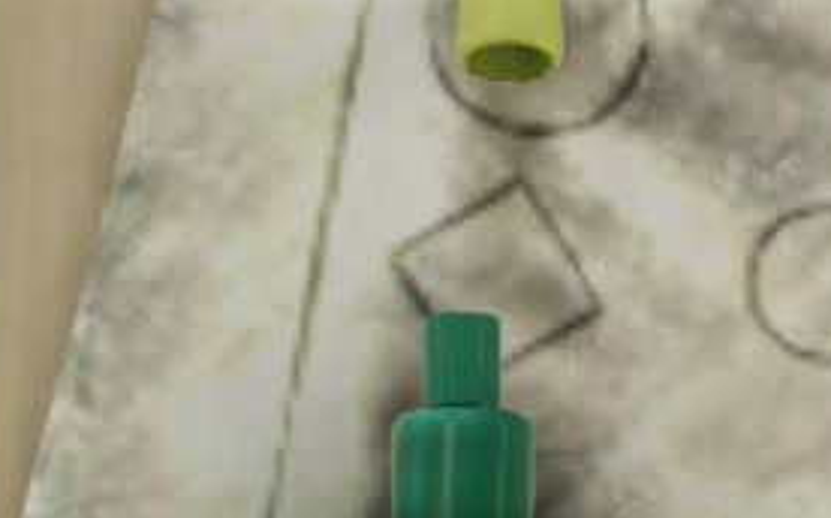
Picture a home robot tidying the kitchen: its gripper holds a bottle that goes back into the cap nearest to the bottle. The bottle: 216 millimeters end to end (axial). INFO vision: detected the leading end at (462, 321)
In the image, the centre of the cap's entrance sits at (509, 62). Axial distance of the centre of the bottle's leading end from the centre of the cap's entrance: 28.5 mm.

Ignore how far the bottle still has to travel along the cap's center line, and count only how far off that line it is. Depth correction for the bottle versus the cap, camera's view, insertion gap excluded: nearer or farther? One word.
nearer
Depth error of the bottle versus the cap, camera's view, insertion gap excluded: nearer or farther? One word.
farther
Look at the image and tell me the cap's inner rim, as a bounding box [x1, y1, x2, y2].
[466, 43, 552, 81]
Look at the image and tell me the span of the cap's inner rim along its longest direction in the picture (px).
87
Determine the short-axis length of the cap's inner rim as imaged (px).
38
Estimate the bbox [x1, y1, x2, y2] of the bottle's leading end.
[424, 311, 501, 330]
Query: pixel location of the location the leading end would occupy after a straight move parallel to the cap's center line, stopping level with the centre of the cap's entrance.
(464, 68)
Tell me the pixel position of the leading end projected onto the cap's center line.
(507, 318)
